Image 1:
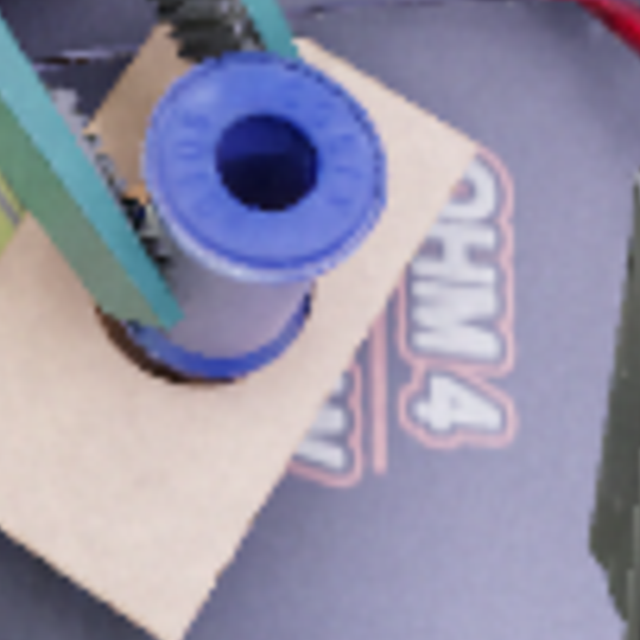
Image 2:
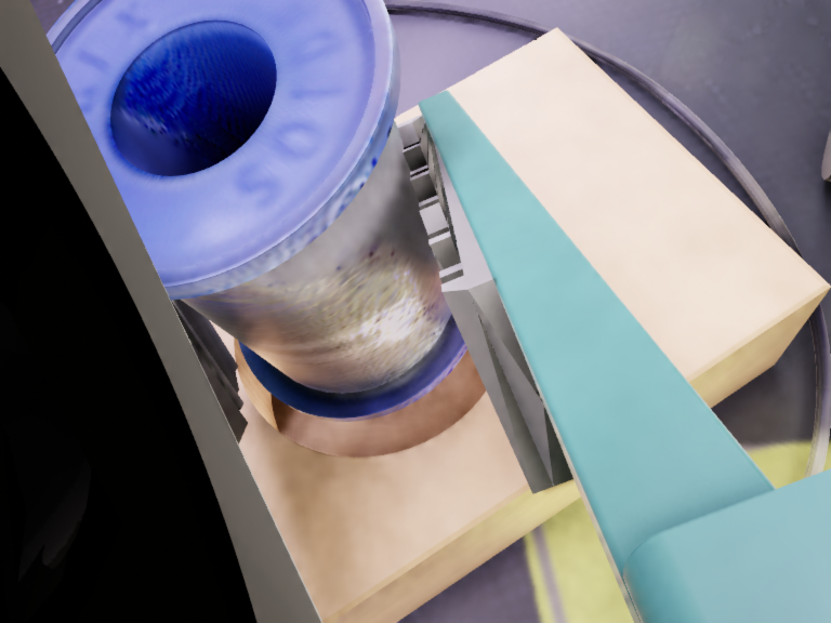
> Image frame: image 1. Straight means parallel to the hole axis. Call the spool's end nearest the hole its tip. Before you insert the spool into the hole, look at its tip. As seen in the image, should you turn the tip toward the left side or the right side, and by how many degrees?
The right side, 5 degrees
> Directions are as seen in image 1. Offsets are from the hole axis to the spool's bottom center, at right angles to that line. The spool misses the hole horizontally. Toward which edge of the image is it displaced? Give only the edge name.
right
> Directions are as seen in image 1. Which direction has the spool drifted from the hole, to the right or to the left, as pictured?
It has drifted to the right.
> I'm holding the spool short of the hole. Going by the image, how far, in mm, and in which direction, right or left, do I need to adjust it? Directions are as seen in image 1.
2.0 mm, left
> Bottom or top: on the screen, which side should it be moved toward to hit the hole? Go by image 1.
top
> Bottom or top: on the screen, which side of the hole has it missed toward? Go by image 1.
bottom
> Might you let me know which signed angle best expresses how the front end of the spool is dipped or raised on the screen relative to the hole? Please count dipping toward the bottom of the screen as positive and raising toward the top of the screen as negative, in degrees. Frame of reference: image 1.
+9°
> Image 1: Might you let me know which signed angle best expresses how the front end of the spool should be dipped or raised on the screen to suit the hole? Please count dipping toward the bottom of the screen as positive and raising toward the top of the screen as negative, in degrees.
-9°
